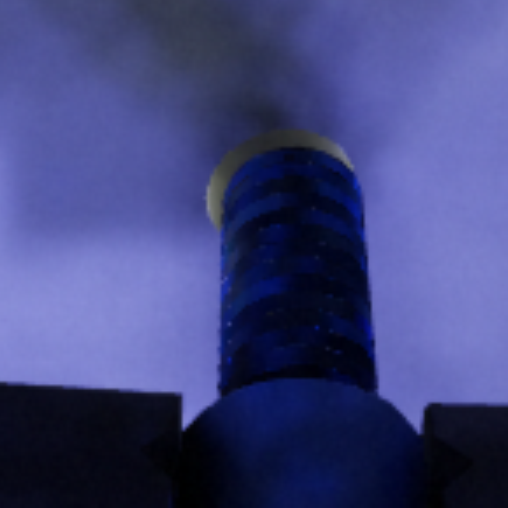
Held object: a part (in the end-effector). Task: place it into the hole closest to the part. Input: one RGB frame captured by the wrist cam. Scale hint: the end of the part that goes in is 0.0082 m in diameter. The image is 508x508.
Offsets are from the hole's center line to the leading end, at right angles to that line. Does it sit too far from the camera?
No.

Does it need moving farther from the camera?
Yes.
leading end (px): (292, 196)
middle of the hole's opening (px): (280, 192)
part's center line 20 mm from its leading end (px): (296, 471)
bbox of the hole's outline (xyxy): [208, 131, 352, 251]
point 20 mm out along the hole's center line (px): (354, 443)
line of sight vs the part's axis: 40.2 deg
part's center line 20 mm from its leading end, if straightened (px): (372, 459)
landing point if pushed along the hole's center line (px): (280, 158)
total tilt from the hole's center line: 10.7 deg
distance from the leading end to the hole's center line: 3 mm
